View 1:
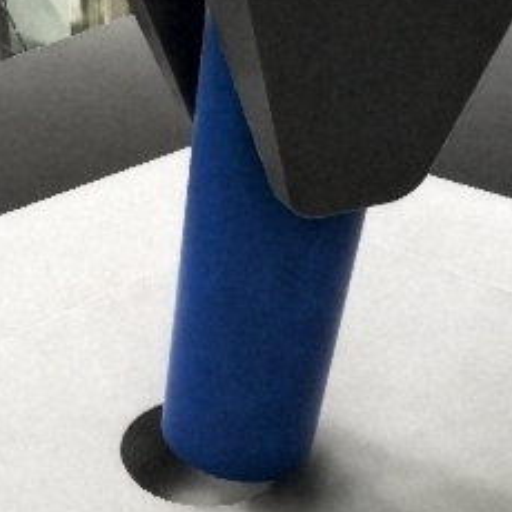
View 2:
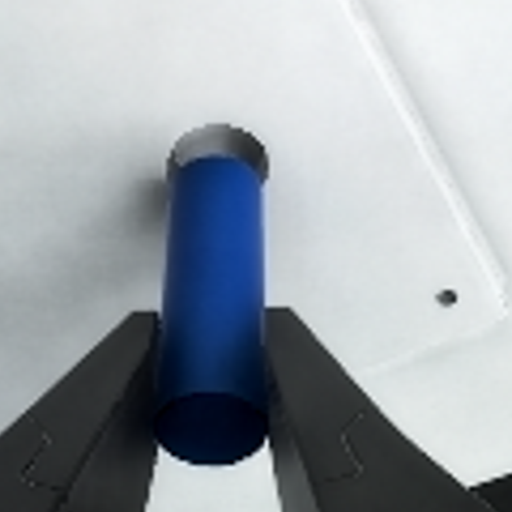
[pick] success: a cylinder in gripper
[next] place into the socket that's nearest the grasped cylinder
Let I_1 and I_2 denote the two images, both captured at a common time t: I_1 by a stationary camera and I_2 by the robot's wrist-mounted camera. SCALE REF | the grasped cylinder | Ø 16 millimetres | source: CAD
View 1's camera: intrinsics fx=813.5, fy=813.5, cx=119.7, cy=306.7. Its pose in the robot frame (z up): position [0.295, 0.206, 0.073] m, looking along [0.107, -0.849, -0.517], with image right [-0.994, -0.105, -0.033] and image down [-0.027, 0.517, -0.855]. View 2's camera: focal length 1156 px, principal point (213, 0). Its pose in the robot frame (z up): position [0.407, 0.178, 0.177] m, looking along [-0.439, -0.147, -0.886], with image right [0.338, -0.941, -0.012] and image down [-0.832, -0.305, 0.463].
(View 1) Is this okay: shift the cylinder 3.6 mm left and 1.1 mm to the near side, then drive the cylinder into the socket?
Not yet. Tilt the cylinder's back end 5° left, pivoting on its leading end. Then make that move, and guide it straight in.
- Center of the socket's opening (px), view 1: (201, 447)
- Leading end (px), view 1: (235, 434)
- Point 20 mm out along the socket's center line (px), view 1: (205, 284)
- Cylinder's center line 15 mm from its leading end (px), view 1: (255, 314)
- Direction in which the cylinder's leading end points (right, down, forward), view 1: [-0.06, 0.86, 0.50]
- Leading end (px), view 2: (216, 188)
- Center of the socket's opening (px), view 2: (217, 167)
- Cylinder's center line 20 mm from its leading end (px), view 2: (214, 275)
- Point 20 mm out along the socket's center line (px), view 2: (216, 242)
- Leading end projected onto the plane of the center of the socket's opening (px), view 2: (216, 185)
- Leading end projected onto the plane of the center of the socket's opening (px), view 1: (235, 442)
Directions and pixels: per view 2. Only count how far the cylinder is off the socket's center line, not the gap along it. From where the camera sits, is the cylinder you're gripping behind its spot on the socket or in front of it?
Behind
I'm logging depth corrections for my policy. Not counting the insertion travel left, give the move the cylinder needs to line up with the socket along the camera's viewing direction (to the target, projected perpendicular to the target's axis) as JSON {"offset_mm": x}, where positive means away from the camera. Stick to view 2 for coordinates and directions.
{"offset_mm": -3.7}
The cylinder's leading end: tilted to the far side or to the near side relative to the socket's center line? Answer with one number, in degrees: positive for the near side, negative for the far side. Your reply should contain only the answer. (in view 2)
5
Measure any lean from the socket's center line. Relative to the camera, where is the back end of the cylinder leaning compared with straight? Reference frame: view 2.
Away from the camera
